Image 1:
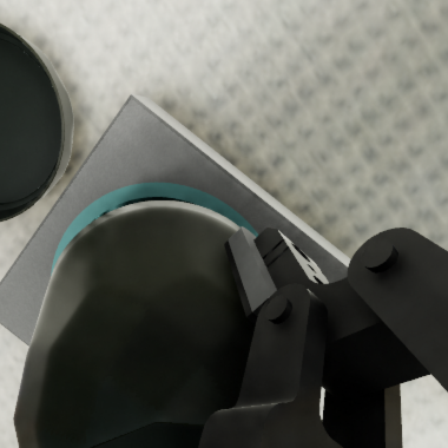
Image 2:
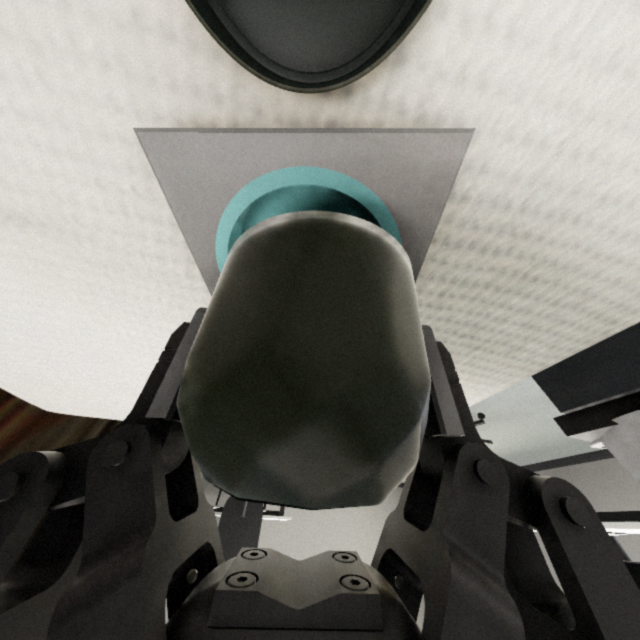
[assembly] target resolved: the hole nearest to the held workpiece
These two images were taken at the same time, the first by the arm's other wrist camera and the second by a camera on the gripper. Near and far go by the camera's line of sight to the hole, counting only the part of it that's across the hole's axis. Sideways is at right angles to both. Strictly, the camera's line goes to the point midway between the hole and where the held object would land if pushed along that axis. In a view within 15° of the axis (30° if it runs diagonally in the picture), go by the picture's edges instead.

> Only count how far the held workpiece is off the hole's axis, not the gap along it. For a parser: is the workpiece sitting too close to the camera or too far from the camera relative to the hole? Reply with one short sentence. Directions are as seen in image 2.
It is too close to the camera.
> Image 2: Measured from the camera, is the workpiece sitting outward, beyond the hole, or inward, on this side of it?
Inward
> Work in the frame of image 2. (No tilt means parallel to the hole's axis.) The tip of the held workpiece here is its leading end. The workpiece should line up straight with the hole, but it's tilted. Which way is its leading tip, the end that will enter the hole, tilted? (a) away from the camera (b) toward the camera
b
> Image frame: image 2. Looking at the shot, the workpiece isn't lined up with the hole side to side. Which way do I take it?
Left
